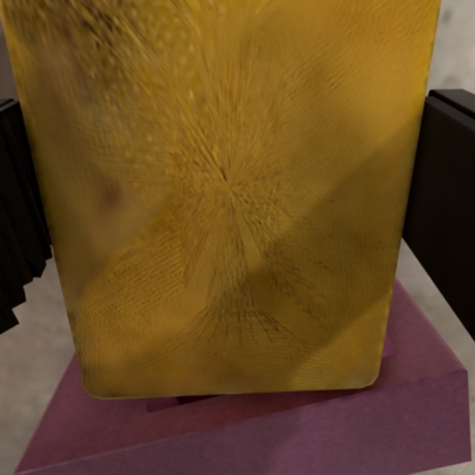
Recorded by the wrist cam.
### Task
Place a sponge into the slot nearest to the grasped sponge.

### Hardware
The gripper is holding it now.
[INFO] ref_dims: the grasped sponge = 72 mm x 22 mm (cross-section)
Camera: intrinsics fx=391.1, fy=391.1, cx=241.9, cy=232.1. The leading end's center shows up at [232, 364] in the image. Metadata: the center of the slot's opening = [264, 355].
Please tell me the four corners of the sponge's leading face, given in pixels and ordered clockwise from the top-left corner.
[112, 343], [348, 334], [374, 390], [88, 403]

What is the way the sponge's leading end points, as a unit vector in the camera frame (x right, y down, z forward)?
[0.01, 0.92, 0.40]

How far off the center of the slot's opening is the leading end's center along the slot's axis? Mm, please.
9.6 mm

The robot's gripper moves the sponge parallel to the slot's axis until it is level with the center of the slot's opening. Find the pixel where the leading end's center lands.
[242, 389]

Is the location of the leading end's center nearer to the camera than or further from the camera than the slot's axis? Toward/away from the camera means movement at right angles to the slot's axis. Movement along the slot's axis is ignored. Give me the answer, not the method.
Nearer

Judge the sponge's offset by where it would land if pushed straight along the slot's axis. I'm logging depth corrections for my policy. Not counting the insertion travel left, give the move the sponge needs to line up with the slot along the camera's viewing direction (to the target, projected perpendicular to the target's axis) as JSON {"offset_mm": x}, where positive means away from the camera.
{"offset_mm": 9.5}

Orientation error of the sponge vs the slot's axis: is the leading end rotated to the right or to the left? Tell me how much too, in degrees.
15 deg left

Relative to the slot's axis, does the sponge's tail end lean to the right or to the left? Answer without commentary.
Right

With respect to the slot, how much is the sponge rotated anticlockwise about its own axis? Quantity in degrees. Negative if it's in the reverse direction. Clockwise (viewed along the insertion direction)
1
